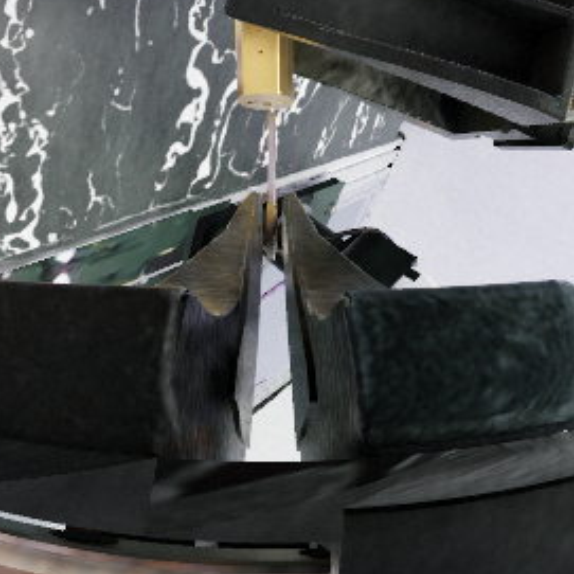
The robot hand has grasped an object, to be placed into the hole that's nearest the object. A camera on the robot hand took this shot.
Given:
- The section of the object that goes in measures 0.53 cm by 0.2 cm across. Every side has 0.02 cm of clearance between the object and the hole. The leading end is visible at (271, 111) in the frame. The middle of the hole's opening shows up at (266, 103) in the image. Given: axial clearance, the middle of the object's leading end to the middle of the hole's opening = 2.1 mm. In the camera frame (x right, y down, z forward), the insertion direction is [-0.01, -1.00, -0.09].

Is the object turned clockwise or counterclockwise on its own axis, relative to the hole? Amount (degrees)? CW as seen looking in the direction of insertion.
Unclear from this view: probably between 26° clockwise and 27° counterclockwise. A closer look or another angle would help.
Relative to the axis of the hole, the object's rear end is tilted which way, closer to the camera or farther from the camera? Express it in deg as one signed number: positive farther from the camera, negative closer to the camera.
-4
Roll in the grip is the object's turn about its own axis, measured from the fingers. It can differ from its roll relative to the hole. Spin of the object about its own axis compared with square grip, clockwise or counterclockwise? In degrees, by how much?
Unclear from this view: probably between 24° clockwise and 28° counterclockwise. A closer look or another angle would help.
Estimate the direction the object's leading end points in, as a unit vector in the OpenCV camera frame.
[0.00, -1.00, -0.02]
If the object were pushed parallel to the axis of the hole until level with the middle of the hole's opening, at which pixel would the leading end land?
(271, 103)
